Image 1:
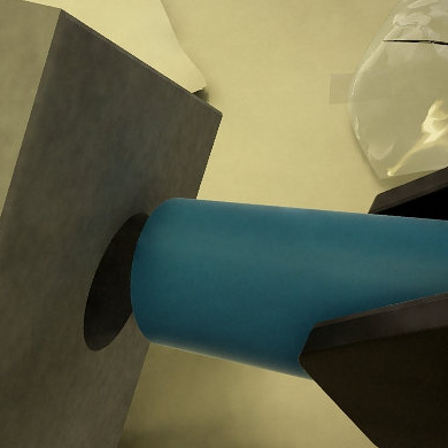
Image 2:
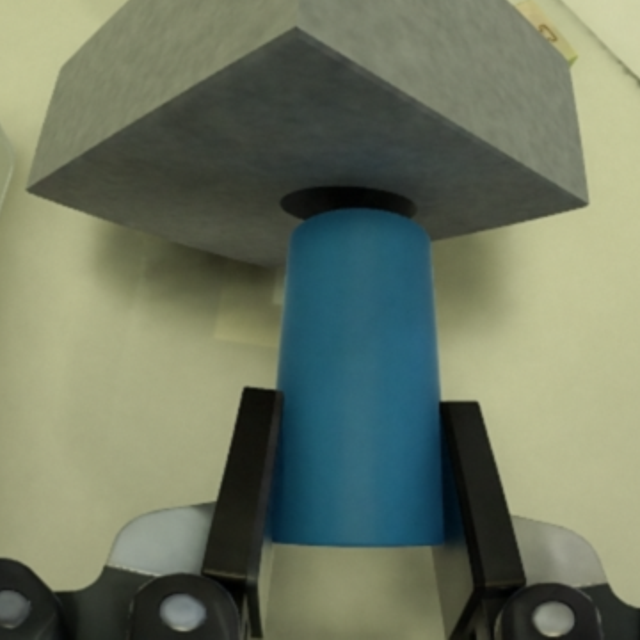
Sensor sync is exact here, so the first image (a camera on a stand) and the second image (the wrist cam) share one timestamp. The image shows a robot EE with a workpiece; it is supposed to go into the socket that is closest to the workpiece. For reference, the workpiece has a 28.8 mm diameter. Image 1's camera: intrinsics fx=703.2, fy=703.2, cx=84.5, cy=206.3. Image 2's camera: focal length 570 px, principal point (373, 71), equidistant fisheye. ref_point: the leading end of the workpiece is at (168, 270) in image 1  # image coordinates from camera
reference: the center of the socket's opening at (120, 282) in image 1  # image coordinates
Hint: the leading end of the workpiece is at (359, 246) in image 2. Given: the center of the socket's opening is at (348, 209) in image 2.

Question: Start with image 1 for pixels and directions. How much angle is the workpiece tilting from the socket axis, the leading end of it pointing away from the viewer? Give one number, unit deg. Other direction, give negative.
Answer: 13
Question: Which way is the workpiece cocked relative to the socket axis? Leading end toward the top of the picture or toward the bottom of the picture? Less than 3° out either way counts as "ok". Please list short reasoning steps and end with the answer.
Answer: Leading end at (168, 270)
30 mm back along its center line: (323, 294)
If it were straight, that would be at (322, 328)
The difference has a component of 30.0 px toward the top of the picture
At about 5.74 px/mm, that's 30.0 / 5.74 = 5.2 mm
Its tail end leans asin(5.2 / 30) = 10° that way, so its leading end points toward the bottom of the picture
So: down
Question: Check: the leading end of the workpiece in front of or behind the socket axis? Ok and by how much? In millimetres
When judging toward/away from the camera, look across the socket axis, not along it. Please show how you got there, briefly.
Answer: Image 1: leading end at (168, 270), socket at (120, 282)
Image 2: leading end at (359, 246), socket at (348, 209)
Let g be the gap along the axis, d the offset away from image 1's camera, and s the offset downward in image 1
s ≈ -5.5 mm
In image 1 it looks 7.9 mm out along the axis: 0.94 g + 0.33 d + 0.01 s = 7.9
In image 2 it looks 2.6 mm across the axis (right is positive): 0.57 d - 0.82 s = 2.6
Solving: g = 9.6 mm, d = -3.4 mm
So: 3.4 mm in front
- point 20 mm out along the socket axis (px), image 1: (212, 317)
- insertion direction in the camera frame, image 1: [-0.86, -0.30, 0.41]
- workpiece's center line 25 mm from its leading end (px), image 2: (358, 362)
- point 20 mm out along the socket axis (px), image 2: (344, 299)
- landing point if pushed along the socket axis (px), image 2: (361, 201)
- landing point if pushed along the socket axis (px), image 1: (125, 254)
